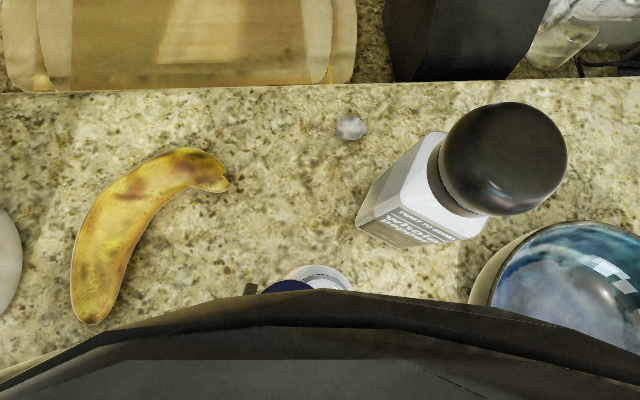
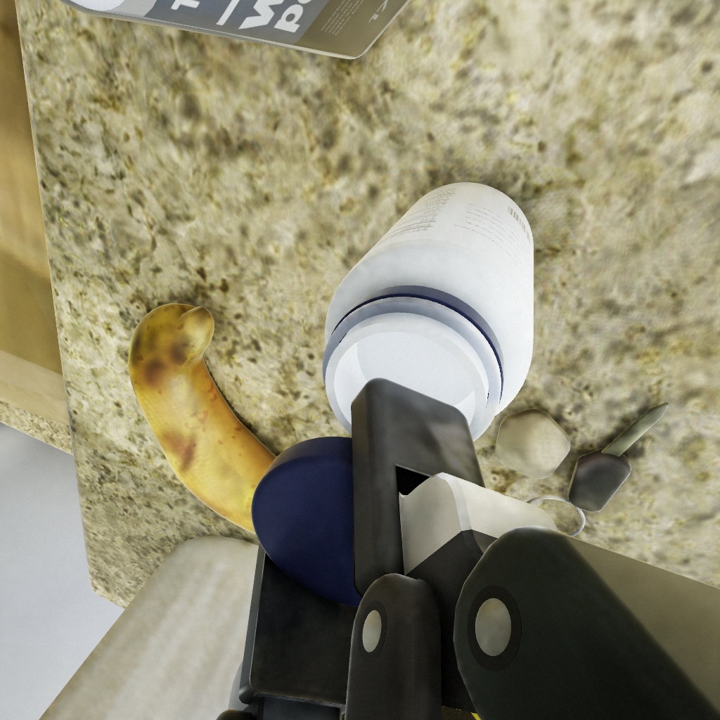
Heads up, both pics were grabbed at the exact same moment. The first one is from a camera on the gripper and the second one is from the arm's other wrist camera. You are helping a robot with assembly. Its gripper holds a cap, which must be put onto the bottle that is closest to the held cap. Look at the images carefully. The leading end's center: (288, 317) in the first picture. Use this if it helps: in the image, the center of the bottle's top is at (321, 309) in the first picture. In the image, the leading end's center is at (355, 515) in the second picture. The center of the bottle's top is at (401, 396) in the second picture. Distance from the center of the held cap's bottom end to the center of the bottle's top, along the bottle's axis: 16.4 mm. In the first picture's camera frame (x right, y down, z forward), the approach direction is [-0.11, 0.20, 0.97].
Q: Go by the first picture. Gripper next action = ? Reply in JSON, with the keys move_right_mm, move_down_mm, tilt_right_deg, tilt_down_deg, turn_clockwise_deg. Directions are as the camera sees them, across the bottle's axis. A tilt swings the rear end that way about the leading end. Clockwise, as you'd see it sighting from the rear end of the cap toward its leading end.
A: {"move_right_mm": 18.8, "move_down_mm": -1.8, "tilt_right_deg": -2, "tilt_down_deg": -2, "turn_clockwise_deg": 0}
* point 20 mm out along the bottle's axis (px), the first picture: (326, 314)
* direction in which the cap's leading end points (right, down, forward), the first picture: [-0.15, 0.16, 0.98]
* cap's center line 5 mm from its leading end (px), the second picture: (348, 535)
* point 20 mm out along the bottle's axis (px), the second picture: (374, 461)
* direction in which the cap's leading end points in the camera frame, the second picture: [0.25, -0.47, 0.85]
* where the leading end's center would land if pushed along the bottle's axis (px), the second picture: (377, 460)
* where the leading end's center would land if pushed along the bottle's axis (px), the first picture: (288, 313)
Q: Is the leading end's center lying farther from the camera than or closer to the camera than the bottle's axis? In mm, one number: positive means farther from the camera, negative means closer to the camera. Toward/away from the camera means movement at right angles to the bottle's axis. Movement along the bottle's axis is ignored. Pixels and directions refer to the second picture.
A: +18.9
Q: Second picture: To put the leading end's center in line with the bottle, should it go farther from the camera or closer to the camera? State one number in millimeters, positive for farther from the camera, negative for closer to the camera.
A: -18.9
